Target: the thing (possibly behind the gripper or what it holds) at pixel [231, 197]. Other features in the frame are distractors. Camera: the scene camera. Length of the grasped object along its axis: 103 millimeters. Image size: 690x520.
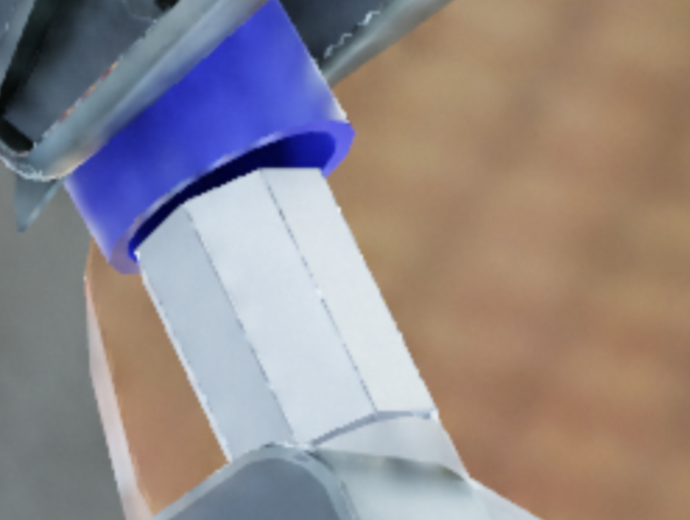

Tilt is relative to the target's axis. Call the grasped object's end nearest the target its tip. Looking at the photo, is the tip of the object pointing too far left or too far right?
It's pointing too far right.
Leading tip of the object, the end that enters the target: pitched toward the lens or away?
Away
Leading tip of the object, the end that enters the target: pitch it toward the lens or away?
Toward the lens
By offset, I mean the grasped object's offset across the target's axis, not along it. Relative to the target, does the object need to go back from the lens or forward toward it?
Back from the lens, 1.3 mm.
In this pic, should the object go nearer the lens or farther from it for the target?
Farther
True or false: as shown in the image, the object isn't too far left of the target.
False
